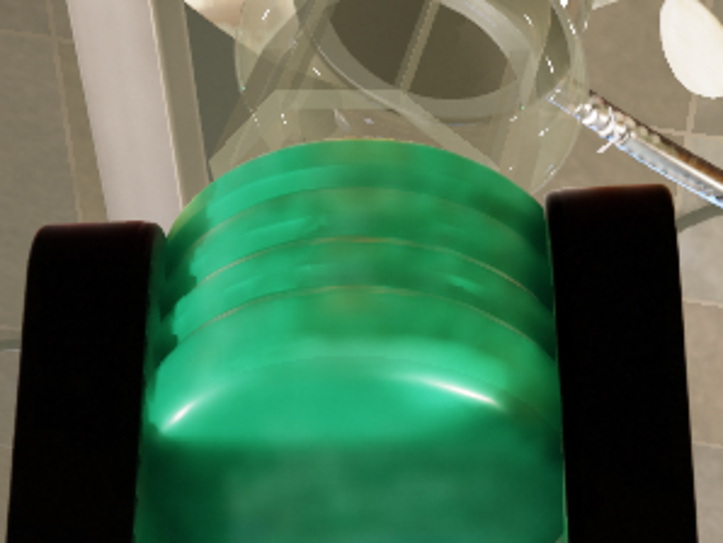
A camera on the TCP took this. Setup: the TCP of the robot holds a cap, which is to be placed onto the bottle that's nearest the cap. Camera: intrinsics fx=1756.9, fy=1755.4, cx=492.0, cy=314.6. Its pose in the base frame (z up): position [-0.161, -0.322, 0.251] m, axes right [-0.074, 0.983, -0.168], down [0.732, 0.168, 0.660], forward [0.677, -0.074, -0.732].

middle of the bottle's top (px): (360, 212)
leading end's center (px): (369, 280)
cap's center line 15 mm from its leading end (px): (361, 475)
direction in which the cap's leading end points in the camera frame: [-0.02, -0.76, 0.65]
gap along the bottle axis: 6 mm
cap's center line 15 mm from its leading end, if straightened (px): (311, 451)
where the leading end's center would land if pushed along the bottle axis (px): (390, 216)

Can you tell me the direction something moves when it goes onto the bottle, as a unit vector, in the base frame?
[0.00, 0.00, -1.00]

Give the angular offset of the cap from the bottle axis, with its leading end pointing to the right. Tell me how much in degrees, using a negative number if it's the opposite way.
-12

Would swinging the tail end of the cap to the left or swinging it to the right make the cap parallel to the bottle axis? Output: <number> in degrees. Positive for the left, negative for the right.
+12

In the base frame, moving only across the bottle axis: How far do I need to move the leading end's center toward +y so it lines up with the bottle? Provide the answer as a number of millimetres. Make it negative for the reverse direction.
-2

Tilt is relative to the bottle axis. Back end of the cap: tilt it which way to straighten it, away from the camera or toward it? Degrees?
Toward the camera, 4°

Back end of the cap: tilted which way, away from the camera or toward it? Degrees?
Away from the camera, 4°

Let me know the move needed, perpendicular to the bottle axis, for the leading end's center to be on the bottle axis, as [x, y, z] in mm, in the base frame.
[0.1, -2.0, 0.0]
